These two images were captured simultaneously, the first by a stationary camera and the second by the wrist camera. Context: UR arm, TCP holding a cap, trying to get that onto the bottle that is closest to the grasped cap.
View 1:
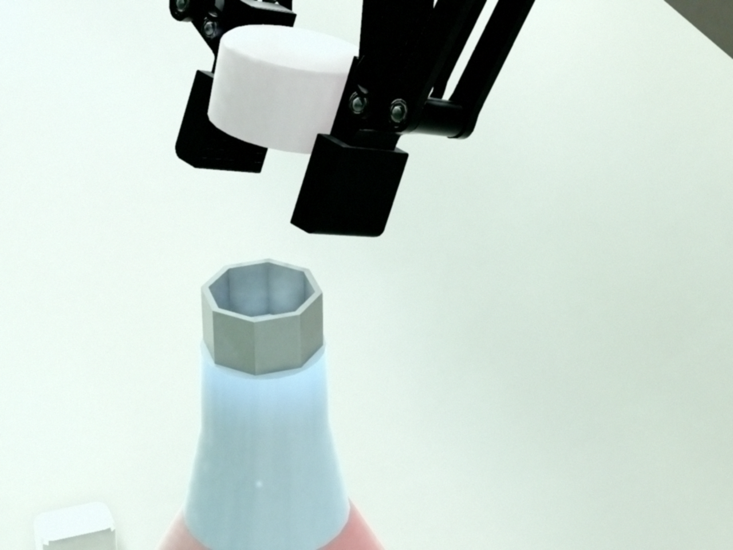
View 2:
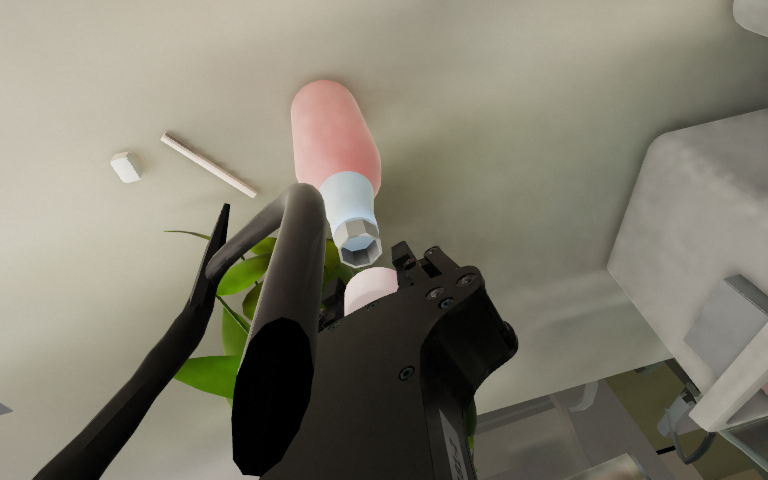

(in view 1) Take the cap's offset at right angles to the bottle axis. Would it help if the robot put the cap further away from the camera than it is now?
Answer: Yes
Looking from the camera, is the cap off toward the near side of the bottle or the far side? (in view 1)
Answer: Near side
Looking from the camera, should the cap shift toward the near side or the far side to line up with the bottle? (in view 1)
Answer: Far side
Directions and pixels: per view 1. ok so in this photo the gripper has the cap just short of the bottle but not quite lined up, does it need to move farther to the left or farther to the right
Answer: farther to the left
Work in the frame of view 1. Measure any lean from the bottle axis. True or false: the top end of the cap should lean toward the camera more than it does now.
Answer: True
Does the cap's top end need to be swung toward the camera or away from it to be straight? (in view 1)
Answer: The top end needs to be swung toward the camera.
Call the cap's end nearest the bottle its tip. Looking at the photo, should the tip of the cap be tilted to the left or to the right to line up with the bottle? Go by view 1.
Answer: To the right.
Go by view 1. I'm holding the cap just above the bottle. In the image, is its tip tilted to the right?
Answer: No
